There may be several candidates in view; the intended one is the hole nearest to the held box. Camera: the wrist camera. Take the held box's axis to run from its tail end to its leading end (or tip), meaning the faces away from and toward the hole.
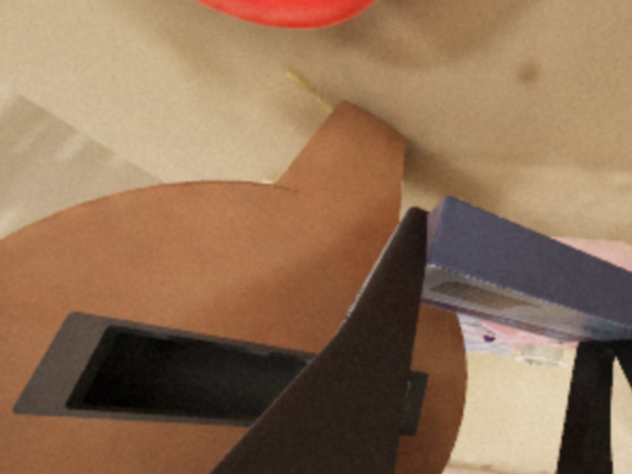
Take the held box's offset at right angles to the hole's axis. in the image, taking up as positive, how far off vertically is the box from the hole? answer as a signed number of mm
+11.4 mm
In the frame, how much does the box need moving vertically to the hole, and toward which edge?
11.4 mm, toward the bottom edge
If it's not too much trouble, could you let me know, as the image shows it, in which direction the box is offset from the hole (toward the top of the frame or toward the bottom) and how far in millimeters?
Toward the top of the frame, 11.4 mm
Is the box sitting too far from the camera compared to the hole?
Yes
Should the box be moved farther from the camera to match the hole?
No
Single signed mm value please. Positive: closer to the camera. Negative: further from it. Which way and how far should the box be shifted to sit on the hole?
45.5
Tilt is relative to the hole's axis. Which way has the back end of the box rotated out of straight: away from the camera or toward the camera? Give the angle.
Toward the camera, 12°
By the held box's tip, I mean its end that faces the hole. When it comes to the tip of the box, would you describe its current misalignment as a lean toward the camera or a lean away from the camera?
Away
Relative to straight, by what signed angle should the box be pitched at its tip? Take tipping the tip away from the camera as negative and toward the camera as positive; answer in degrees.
+12°
